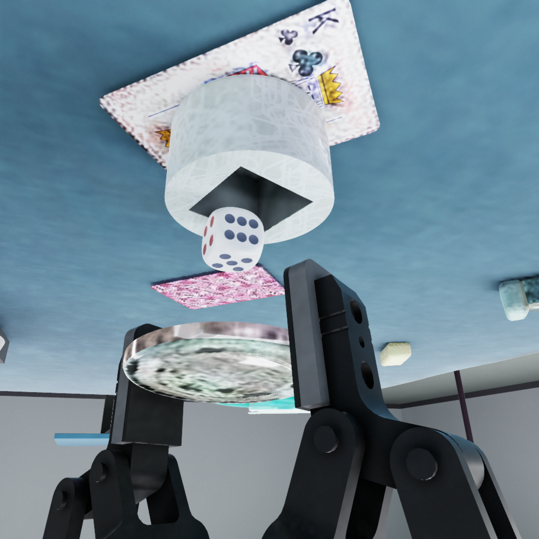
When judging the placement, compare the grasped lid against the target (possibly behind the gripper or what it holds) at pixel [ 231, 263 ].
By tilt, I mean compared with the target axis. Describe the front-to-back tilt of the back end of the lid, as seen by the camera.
Leaning toward the camera
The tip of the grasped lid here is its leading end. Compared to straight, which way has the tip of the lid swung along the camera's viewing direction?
Away from the camera
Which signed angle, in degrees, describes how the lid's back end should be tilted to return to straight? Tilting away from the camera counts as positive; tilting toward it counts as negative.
+8°
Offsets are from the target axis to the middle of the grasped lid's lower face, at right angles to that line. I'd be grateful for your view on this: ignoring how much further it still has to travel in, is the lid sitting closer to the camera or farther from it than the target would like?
closer
